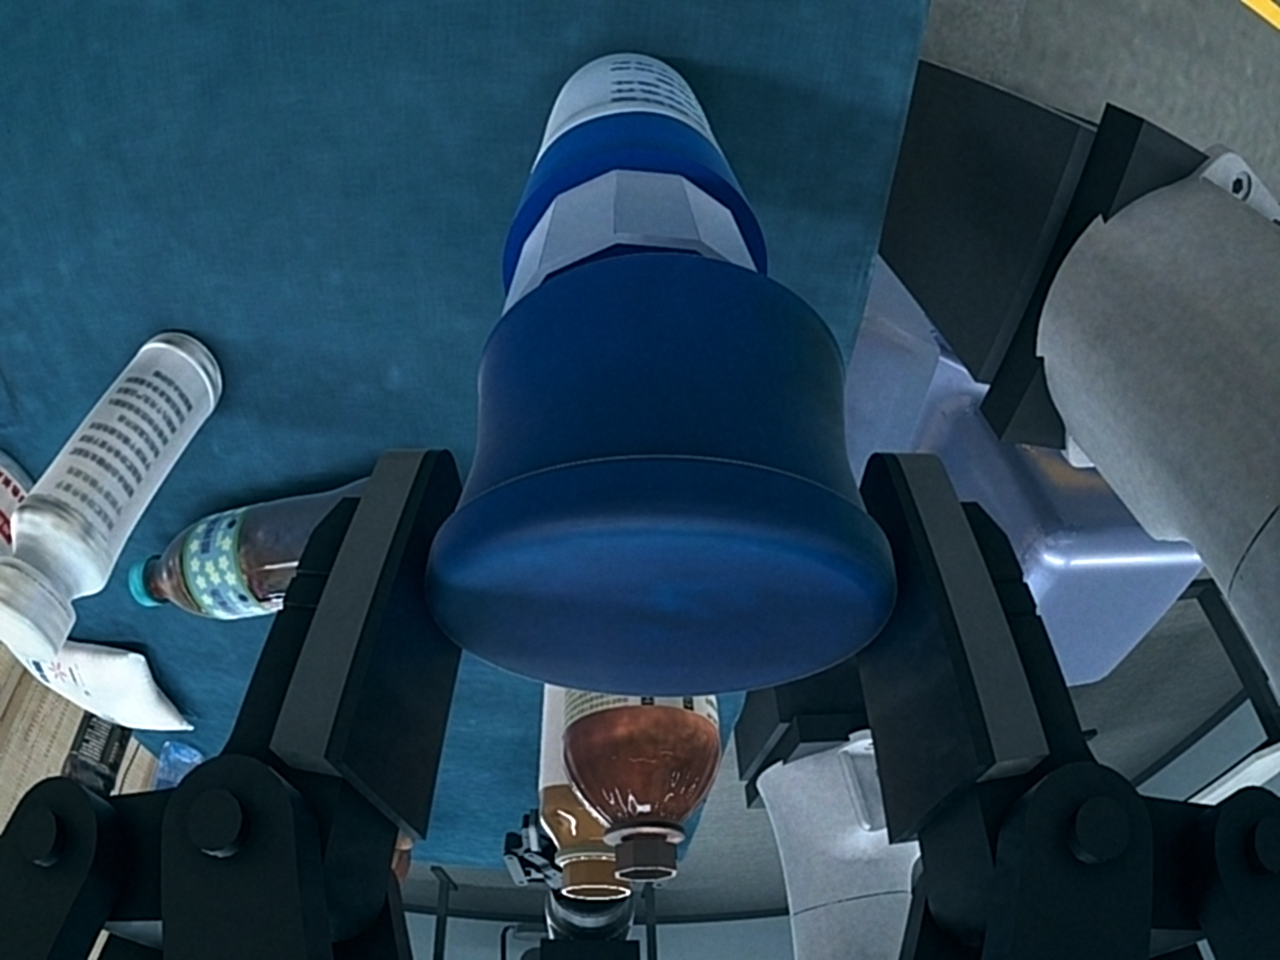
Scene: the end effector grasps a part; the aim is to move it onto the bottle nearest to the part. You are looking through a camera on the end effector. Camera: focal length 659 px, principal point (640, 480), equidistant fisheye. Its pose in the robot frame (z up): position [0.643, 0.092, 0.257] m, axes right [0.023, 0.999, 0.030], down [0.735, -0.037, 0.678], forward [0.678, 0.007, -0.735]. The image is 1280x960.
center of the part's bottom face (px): (661, 398)
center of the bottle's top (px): (640, 368)
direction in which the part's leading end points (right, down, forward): [0.02, -0.83, 0.56]
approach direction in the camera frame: [-0.03, -0.68, 0.73]
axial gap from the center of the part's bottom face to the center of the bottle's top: 7 mm
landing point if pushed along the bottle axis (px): (658, 369)
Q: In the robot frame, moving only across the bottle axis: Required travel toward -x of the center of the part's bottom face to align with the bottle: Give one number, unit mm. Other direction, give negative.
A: 0
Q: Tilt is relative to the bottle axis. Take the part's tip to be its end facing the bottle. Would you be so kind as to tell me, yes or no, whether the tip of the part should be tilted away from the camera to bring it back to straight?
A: Yes
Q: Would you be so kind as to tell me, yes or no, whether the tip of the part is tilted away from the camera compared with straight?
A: No
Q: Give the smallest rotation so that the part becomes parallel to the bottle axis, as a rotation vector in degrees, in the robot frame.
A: [-3, -13, 0]
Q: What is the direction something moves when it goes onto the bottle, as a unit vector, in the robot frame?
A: [0.00, 0.00, -1.00]
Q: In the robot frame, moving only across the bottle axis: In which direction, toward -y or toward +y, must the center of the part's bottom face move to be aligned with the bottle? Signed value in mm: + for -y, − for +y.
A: 2
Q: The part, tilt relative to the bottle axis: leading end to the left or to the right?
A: right
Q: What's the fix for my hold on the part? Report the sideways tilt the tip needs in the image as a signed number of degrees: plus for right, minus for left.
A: -4°
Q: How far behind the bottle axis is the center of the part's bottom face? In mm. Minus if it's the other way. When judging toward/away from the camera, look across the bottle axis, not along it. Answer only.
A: 0
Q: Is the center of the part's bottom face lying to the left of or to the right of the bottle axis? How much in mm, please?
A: right, 2 mm
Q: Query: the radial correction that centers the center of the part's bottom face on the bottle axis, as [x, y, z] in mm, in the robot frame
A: [-0.3, -2.4, 0.0]
